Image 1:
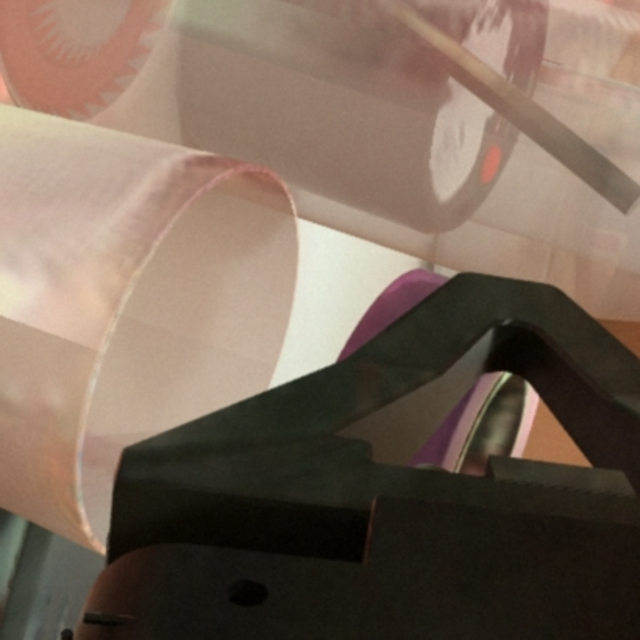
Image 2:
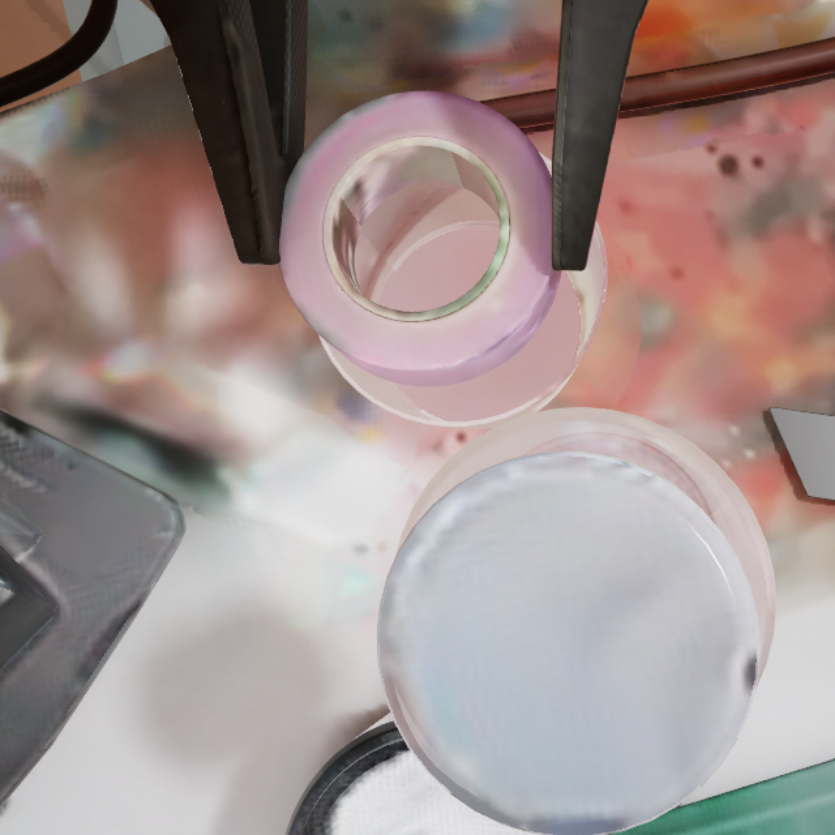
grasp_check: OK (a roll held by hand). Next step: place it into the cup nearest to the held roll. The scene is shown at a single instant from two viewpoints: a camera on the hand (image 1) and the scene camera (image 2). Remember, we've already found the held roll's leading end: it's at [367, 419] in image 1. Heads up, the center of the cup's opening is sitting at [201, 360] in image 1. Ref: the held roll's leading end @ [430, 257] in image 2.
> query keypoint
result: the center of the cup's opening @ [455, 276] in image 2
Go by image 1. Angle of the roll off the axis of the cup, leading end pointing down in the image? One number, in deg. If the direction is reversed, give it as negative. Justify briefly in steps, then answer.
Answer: Leading end at [367, 419]
10 mm back along its center line: [435, 445]
If it were straight, that would be at [437, 443]
The difference has a component of 2.5 px down in the image
At about 7.77 px/mm, that's 2.5 / 7.77 = 0.3 mm
Its back end leans asin(0.3 / 10) = 2° that way, so its leading end points up in the image
Final answer: -2
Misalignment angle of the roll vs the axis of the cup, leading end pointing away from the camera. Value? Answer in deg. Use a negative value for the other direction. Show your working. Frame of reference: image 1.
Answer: If it were straight, the roll would be seen about 73° from end-on
It's seen about 72° from end-on
Its back end leans 73 - 72 = 1° towards the camera, so its leading end points away from the camera
Final answer: +1
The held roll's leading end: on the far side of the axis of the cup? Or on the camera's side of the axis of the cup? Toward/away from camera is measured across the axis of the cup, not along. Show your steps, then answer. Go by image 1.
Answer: Image 1: leading end at [367, 419], cup at [201, 360]
Image 2: leading end at [430, 257], cup at [455, 276]
Let g be the gap along the axis, d the offset away from image 1's camera, and s the offset downward in image 1
s ≈ 0.1 mm
In image 1 it looks 22.9 mm out along the axis: 0.92 g + 0.4 d = 22.9
In image 2 it looks -2.2 mm across the axis (right is positive): -0.91 d - 0.42 s = -2.2
Solving: g = 23.9 mm, d = 2.4 mm
Final answer: far side
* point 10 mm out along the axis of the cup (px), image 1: [267, 384]
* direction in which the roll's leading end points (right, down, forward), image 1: [-0.93, -0.31, 0.21]
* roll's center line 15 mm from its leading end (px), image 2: [417, 231]
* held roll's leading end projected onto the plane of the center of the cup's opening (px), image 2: [446, 286]
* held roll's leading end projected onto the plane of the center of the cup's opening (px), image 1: [207, 363]
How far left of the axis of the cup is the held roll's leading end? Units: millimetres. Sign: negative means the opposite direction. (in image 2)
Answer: +1.6
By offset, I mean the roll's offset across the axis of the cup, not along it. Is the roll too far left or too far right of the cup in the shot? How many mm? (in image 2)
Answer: Left, 1.6 mm
